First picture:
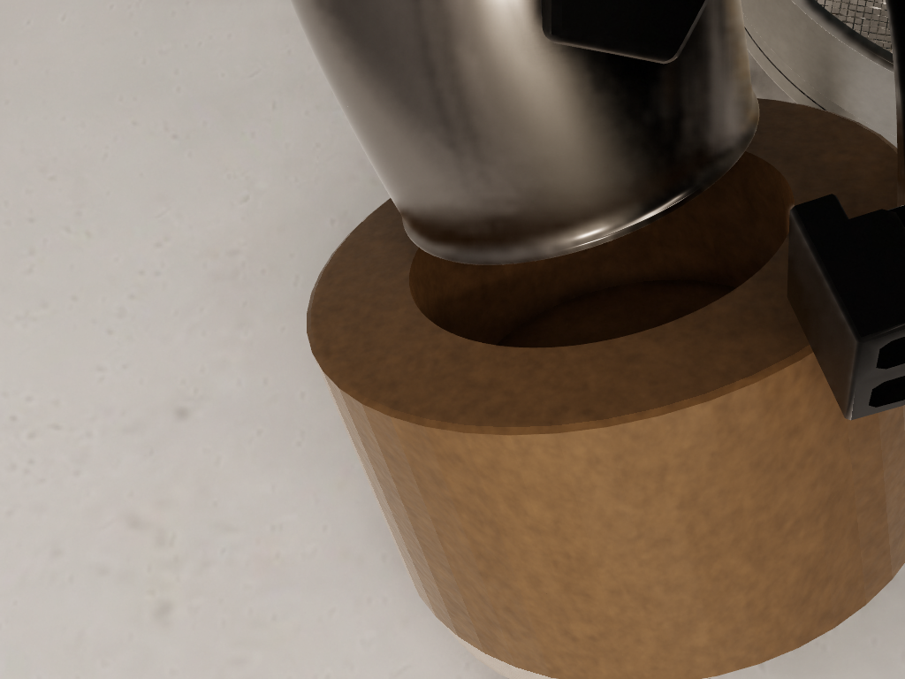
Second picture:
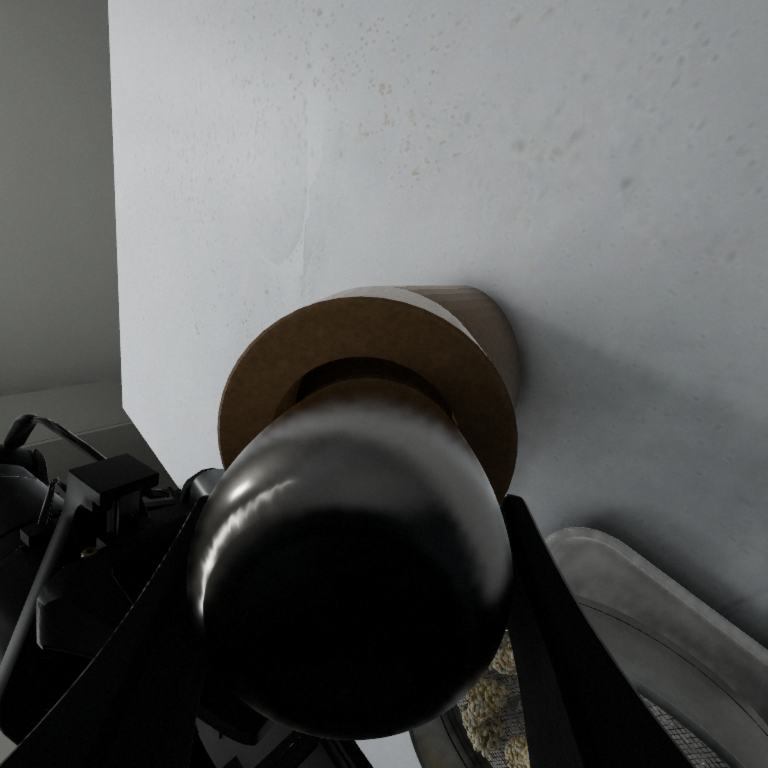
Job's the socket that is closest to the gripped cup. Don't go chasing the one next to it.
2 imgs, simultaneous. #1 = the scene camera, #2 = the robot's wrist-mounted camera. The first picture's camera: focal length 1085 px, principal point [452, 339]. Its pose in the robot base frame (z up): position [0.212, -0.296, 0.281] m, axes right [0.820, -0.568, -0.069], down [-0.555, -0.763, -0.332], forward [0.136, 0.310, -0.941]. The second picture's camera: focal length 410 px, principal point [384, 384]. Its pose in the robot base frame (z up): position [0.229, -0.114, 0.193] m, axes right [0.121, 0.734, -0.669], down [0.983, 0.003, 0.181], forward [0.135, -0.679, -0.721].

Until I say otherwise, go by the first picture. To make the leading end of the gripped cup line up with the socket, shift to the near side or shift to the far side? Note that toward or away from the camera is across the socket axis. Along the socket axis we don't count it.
near side
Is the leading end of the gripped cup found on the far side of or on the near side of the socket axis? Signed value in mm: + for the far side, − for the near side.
3.8
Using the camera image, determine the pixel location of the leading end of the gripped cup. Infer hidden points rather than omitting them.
[574, 160]
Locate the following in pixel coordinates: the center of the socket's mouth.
[593, 231]
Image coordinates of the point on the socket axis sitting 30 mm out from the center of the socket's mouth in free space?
[559, 89]
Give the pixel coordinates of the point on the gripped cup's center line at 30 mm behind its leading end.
[524, 14]
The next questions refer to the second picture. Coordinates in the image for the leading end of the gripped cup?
[369, 469]
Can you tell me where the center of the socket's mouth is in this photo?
[364, 450]
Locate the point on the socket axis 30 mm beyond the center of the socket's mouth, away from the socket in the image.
[353, 491]
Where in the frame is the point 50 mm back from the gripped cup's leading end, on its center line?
[354, 554]
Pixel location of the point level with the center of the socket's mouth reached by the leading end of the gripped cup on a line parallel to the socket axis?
[373, 452]
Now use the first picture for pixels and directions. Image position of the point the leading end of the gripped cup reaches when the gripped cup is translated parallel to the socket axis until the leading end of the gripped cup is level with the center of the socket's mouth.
[589, 222]
